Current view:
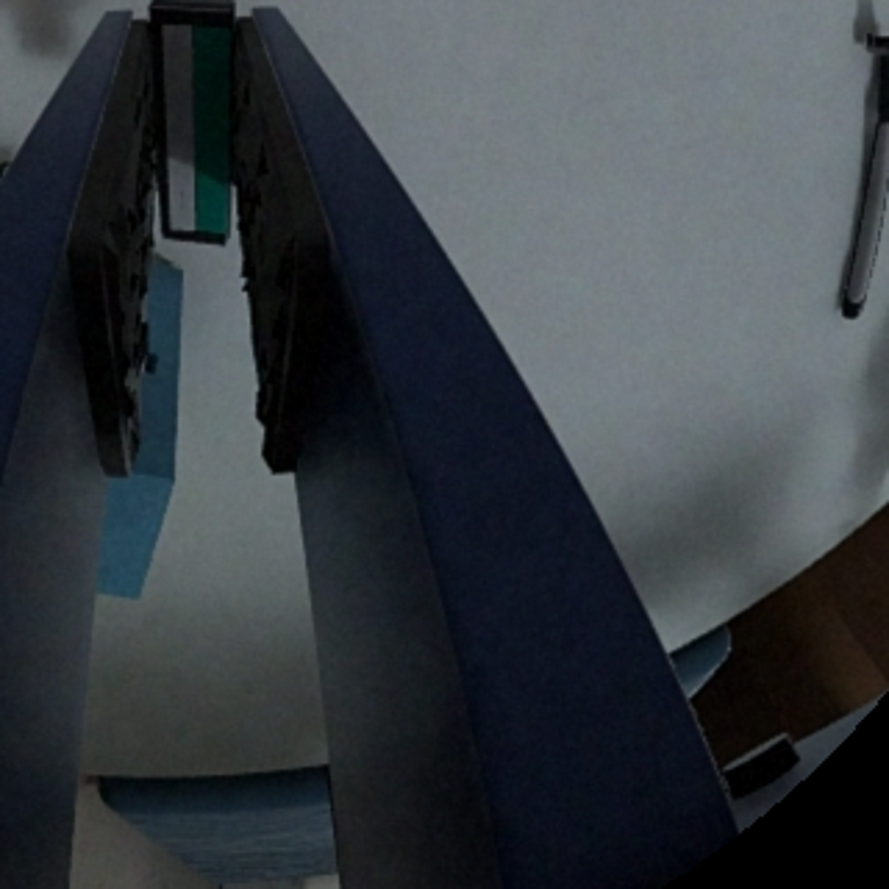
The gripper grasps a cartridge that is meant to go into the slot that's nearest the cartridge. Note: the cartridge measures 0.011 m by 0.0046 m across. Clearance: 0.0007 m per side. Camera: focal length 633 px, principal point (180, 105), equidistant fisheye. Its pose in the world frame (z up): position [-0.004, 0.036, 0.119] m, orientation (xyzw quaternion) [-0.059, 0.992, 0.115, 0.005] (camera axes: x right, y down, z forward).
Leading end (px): (195, 234)
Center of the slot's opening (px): (122, 358)
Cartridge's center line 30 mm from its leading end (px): (192, 60)
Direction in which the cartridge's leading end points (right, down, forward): [0.03, 0.87, 0.49]

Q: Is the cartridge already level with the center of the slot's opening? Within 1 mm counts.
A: No
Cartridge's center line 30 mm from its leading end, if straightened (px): (236, 46)
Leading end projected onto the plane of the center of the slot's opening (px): (167, 358)

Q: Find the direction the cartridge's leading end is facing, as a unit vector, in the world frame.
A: [-0.13, 0.95, -0.28]

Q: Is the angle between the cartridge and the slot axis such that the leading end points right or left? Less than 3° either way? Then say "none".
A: Right

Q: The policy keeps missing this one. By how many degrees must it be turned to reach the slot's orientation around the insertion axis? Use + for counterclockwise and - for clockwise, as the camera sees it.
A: 9.3°

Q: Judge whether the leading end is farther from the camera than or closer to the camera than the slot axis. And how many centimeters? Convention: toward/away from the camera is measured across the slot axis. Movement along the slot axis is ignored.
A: Farther, 0.27 cm

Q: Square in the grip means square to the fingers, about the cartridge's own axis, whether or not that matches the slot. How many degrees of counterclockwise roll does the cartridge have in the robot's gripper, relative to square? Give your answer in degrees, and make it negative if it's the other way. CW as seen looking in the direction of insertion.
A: -11.6

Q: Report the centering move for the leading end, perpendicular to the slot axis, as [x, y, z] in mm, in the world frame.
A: [7.7, -0.6, 2.3]

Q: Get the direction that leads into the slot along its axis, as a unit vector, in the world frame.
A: [0.07, 1.00, 0.00]

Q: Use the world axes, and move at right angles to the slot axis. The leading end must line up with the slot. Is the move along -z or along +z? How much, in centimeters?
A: +z, 0.23 cm

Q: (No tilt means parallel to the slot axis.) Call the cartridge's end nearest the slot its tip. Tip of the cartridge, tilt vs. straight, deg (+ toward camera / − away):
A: -17.4°

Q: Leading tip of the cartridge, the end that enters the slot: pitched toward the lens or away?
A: Away
